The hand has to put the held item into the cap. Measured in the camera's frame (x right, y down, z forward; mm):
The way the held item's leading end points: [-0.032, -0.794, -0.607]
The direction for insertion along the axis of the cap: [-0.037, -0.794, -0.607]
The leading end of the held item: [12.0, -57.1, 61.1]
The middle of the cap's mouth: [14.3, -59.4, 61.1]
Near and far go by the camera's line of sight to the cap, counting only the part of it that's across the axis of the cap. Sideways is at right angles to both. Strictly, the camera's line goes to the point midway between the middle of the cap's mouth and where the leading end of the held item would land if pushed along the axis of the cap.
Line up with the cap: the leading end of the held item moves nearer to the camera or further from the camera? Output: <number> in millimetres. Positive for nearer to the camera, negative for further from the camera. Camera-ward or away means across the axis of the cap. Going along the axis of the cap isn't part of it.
-1.7
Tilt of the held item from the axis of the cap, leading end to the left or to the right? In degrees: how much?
0.3 degrees right
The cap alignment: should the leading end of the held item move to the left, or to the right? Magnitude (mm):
2.1 mm right
